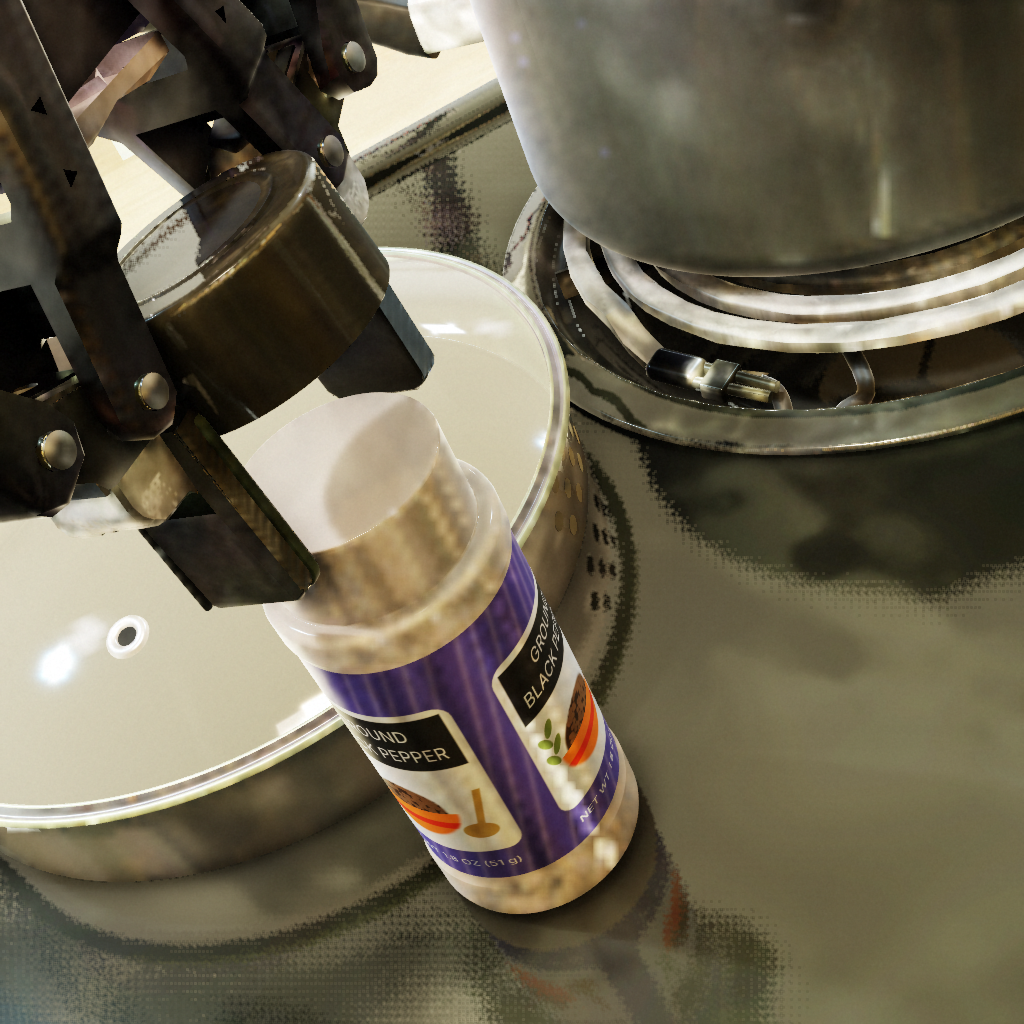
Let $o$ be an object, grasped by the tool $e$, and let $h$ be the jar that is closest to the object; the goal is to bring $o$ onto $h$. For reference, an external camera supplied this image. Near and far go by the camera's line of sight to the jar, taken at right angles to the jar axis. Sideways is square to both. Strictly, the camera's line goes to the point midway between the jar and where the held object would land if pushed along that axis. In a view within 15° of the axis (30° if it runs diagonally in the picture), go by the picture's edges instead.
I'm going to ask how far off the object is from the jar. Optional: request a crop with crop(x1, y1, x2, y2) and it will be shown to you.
crop(20, 200, 480, 660)
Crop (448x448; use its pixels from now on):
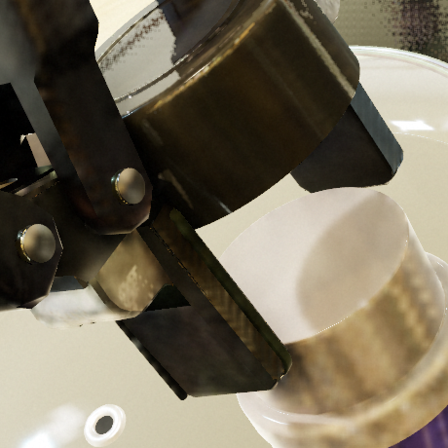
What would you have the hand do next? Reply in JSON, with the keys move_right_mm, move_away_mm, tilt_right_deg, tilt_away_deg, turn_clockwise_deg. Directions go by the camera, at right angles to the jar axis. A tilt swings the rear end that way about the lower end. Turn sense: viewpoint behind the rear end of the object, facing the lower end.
{"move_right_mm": -1.6, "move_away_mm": -2.0, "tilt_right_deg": 8, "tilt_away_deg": -9, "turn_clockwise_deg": 0}
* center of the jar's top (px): [303, 261]
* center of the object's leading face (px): [245, 139]
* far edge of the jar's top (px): [273, 207]
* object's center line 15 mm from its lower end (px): [187, 67]
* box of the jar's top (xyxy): [203, 186, 408, 344]
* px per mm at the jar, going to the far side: 3.4
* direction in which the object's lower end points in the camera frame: [0.50, 0.68, 0.54]
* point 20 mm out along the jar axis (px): [253, 174]
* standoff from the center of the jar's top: 25.2 mm
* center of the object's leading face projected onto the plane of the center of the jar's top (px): [308, 251]
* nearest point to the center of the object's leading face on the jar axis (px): [239, 149]
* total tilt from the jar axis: 12.1°
